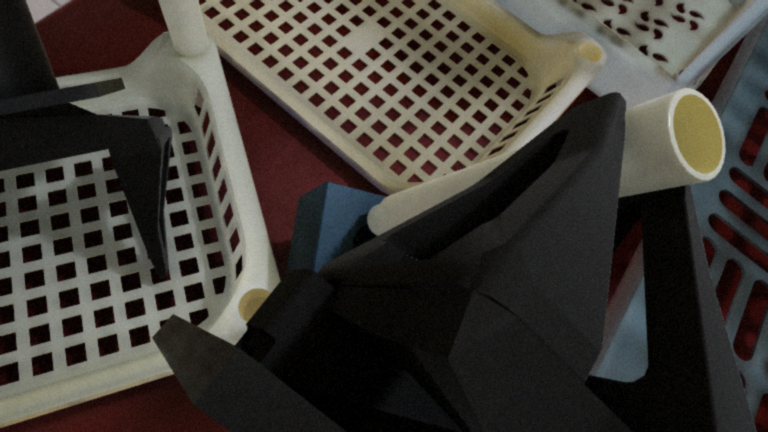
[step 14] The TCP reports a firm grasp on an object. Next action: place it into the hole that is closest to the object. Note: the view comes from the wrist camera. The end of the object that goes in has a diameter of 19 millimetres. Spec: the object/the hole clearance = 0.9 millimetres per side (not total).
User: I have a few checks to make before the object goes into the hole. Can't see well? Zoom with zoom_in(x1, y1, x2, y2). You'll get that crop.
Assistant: zoom_in(310, 120, 470, 280)
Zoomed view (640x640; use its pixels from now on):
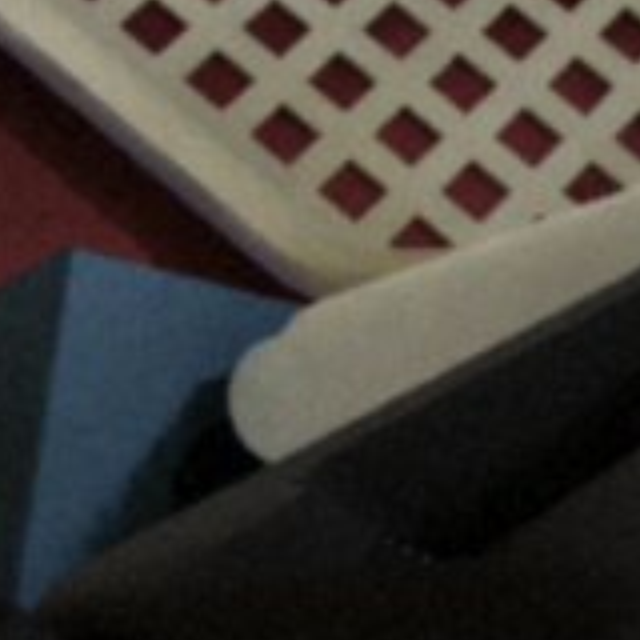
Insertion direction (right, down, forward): [-0.46, 0.14, 0.88]
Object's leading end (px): (286, 401)
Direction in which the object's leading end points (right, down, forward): [-0.47, 0.13, 0.87]
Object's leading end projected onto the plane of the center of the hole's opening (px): (281, 403)
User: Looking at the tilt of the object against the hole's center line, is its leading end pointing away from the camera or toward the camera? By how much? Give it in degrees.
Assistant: Toward, 1 degree
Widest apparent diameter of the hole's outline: 185 px
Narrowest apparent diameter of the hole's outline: 165 px
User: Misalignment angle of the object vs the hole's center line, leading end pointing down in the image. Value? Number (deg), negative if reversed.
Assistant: 0
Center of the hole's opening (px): (256, 503)
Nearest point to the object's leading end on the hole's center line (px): (261, 502)
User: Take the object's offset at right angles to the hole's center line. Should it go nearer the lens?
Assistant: Yes
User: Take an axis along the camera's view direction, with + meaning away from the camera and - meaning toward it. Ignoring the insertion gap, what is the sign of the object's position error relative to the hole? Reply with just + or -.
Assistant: +
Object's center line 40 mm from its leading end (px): (477, 349)
